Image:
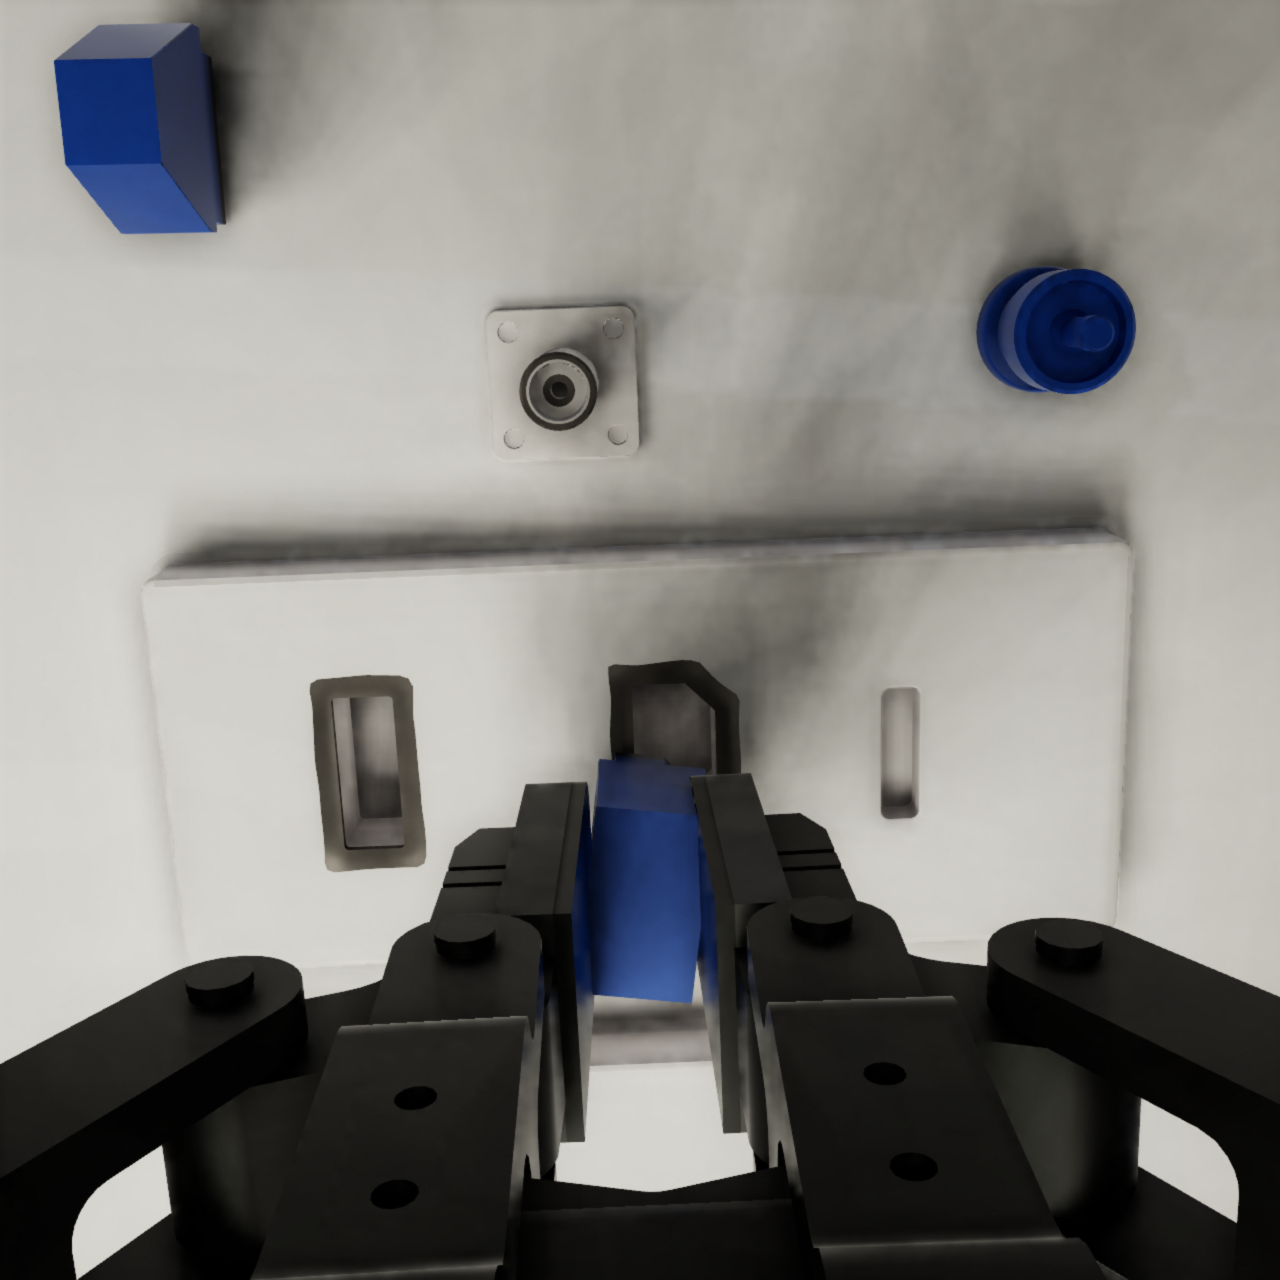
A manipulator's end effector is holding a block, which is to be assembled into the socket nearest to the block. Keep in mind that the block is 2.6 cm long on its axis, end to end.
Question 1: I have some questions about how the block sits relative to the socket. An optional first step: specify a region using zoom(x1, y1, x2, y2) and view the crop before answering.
zoom(450, 670, 850, 1070)
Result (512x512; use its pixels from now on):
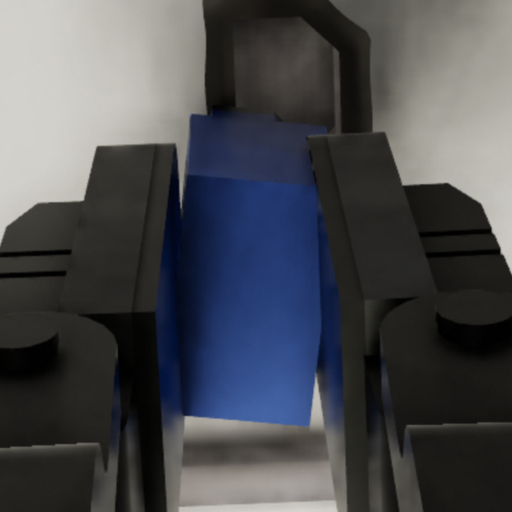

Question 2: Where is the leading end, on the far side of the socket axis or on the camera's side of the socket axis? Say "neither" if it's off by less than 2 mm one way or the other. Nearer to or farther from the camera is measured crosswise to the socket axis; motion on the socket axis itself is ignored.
Far side

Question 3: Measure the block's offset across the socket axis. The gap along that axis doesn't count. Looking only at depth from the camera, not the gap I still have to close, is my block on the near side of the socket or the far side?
It's on the far side.

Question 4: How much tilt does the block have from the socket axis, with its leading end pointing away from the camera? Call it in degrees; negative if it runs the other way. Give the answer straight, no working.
+1

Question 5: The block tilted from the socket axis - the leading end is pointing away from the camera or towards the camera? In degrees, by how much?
1° away

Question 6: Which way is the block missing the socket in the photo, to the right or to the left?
It's missing it to the left.

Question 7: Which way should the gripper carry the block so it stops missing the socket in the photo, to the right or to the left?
It should carry it to the right.

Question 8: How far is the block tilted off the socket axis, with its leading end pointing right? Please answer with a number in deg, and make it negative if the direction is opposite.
0
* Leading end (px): [245, 190]
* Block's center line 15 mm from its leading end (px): [247, 250]
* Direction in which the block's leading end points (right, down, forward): [-0.01, -0.22, 0.98]

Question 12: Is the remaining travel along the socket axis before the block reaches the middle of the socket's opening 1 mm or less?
Yes
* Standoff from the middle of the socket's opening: 0.7 mm
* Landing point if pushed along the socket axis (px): [244, 188]
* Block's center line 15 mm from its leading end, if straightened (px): [248, 252]
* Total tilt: 1°
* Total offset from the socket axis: 8.5 mm
